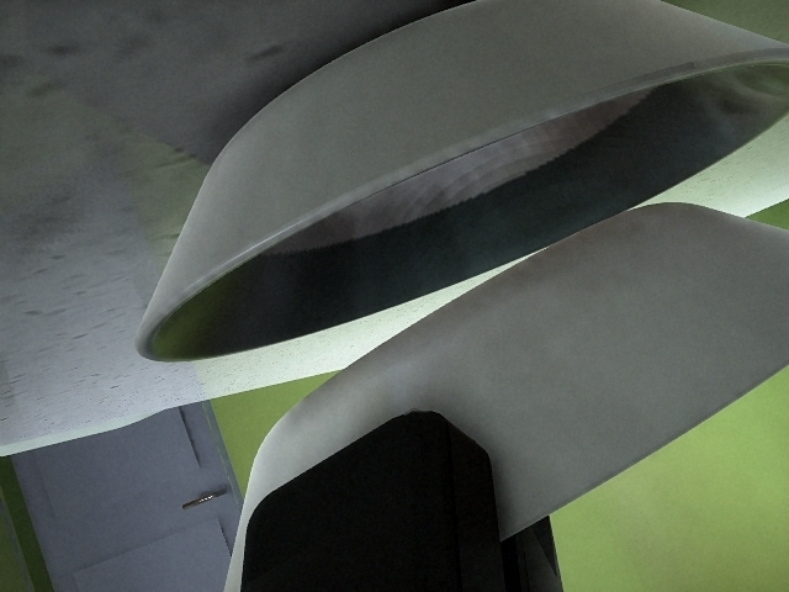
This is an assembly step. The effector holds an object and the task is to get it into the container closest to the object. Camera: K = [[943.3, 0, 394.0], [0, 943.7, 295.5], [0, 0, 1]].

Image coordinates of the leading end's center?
(461, 316)
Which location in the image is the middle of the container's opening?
(477, 232)
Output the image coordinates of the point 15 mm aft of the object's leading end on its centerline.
(523, 421)
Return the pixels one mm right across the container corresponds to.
7.7
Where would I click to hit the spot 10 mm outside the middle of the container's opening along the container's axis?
(506, 303)
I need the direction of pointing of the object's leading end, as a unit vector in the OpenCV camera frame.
[-0.50, -0.86, 0.13]
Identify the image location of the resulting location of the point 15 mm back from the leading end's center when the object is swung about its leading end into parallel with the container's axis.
(506, 429)
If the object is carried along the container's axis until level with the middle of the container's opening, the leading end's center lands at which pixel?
(432, 244)
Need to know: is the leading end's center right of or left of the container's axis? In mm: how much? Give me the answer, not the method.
6 mm left
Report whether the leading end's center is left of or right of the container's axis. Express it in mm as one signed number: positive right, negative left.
-6
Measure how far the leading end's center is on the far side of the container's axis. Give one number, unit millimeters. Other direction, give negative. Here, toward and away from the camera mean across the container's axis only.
-5
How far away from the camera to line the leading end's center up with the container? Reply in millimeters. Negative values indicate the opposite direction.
5
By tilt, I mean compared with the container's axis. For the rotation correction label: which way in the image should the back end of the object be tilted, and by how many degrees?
Left, 9°
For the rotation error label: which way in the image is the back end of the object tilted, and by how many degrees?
Right, 9°
